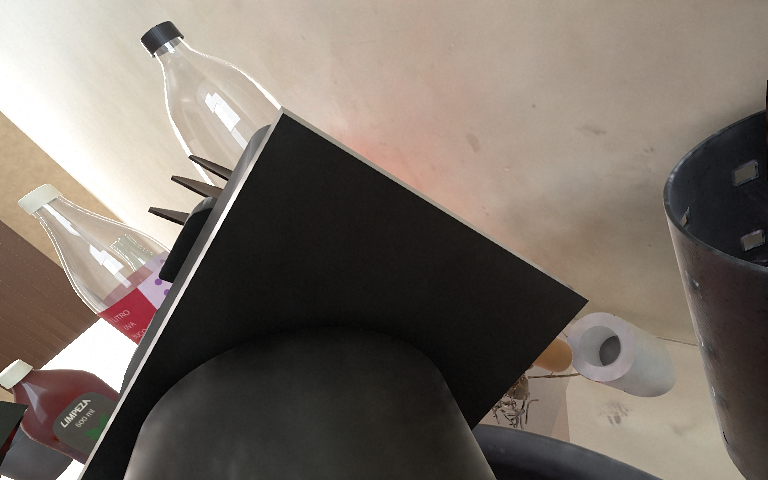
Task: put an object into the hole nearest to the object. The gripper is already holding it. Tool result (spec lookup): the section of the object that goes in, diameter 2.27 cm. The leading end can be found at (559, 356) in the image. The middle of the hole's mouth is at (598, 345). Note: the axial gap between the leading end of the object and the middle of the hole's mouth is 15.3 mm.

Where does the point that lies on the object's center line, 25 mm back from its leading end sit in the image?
(535, 346)

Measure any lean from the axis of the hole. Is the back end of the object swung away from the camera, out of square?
Yes

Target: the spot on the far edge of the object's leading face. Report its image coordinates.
(545, 350)

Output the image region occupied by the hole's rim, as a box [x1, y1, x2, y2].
[579, 325, 620, 366]

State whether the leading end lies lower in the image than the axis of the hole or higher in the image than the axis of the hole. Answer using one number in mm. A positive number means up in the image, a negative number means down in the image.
-15.9

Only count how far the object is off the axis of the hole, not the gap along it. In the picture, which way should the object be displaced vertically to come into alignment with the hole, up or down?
Up

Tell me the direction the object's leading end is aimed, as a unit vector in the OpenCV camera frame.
[0.80, 0.40, 0.45]

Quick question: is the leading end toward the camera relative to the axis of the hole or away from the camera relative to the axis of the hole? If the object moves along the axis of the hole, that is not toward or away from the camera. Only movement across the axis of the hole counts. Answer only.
Away

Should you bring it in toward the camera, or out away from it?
In toward the camera

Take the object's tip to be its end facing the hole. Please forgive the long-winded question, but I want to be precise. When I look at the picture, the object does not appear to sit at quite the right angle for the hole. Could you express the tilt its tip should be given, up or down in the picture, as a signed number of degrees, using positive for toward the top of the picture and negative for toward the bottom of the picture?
+2°

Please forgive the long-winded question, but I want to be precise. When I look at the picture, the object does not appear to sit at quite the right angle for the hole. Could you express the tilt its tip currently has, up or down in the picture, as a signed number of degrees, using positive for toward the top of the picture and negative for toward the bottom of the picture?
-2°

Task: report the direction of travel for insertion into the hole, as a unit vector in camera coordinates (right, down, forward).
[0.79, 0.36, 0.49]

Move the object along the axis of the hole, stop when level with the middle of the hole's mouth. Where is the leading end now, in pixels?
(571, 361)
